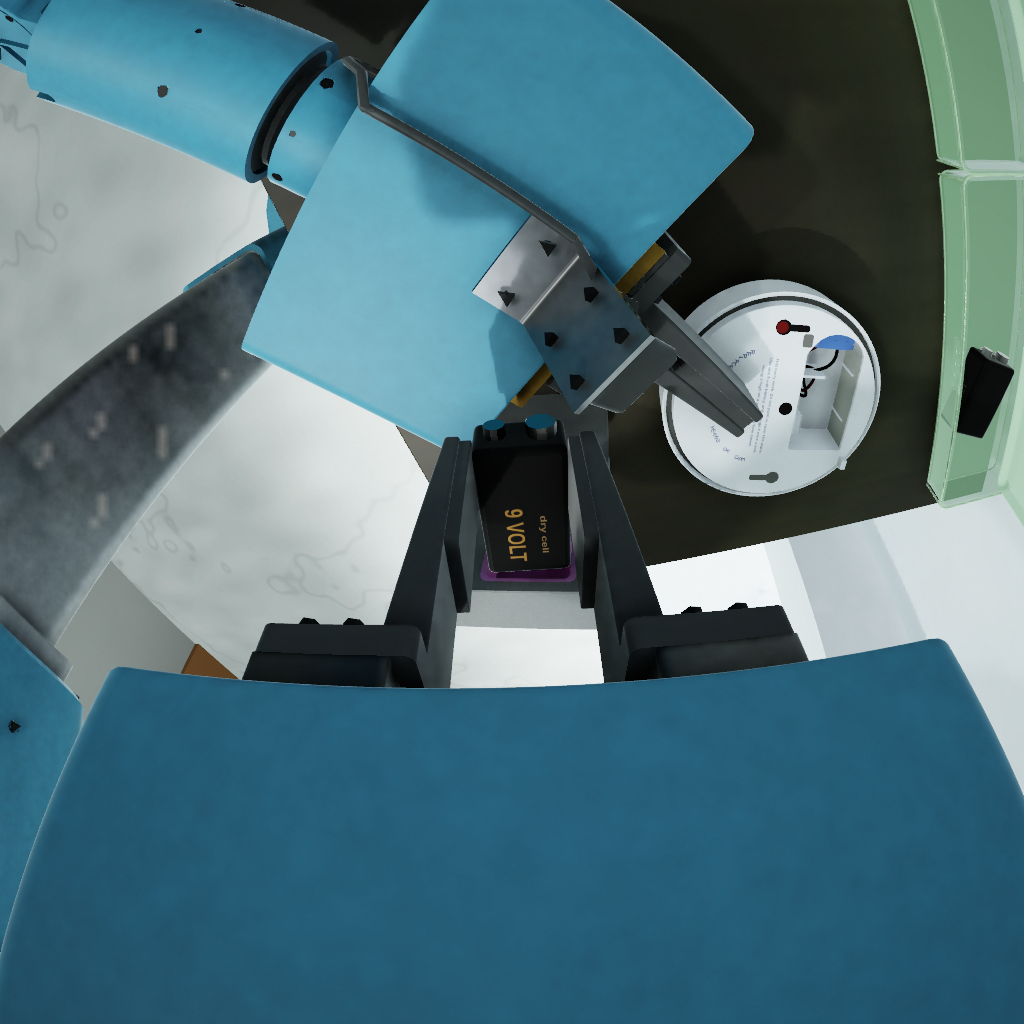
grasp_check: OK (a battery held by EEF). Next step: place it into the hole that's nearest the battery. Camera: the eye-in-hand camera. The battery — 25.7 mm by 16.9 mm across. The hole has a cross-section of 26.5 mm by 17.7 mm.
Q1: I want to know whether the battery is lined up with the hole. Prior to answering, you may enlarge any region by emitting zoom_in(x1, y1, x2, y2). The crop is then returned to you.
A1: zoom_in(400, 380, 650, 630)
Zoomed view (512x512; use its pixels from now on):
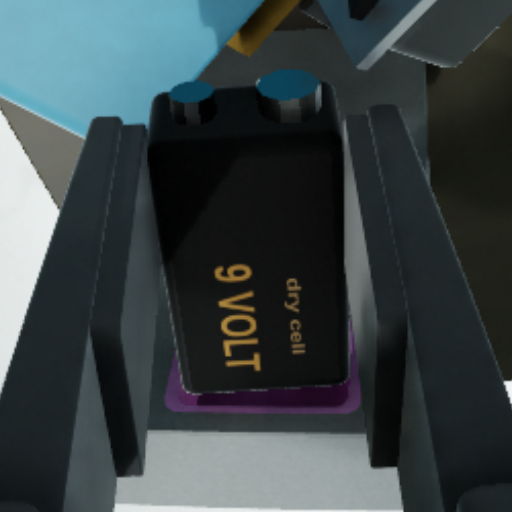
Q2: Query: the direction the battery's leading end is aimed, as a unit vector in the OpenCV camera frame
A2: [0.09, 0.78, 0.62]
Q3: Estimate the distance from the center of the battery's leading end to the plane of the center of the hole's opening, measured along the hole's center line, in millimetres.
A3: 1.5 mm
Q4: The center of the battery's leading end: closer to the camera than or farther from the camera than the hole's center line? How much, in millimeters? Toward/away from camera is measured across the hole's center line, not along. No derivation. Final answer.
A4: 0.0 mm
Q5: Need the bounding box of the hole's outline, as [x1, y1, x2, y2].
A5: [175, 324, 352, 407]
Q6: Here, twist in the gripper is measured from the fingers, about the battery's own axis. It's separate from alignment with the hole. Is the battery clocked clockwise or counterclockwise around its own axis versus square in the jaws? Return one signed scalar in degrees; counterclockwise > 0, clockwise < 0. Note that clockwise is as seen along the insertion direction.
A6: 0
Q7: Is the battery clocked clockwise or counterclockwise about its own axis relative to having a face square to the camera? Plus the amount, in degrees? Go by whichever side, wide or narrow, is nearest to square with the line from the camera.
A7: clockwise, 3°
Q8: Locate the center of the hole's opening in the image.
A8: (266, 364)
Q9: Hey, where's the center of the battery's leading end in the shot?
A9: (265, 357)
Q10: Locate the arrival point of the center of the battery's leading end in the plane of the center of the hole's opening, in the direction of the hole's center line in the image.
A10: (266, 364)
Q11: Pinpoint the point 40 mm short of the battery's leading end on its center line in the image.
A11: (244, 139)
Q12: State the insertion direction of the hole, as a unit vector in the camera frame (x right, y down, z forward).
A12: [0.12, 0.74, 0.66]
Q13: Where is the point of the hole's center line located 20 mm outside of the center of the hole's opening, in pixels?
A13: (252, 269)
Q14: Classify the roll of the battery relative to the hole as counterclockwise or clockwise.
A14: counterclockwise
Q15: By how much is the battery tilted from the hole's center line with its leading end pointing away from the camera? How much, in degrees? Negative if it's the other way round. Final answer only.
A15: -3
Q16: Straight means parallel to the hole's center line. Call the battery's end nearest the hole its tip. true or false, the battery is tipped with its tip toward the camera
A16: true
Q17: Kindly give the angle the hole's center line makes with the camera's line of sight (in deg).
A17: 44°
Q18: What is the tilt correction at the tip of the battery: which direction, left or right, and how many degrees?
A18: Right, 2°
